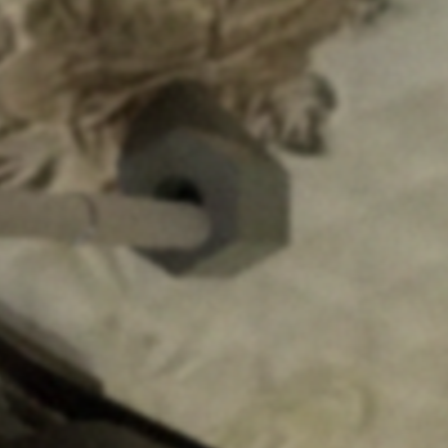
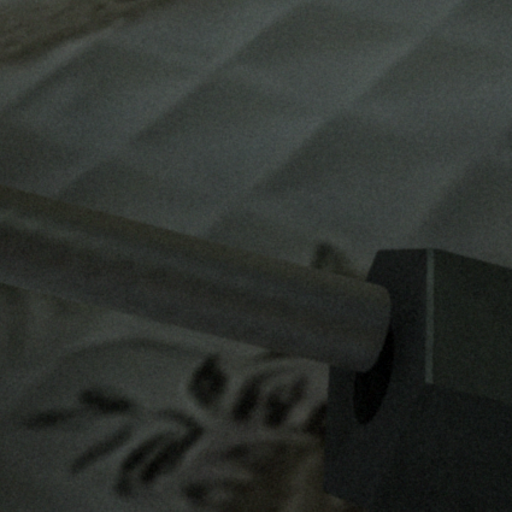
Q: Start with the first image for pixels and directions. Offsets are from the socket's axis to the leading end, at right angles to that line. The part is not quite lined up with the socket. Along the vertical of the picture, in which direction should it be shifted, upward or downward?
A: Upward
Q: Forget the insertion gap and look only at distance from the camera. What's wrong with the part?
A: Too close to the camera.
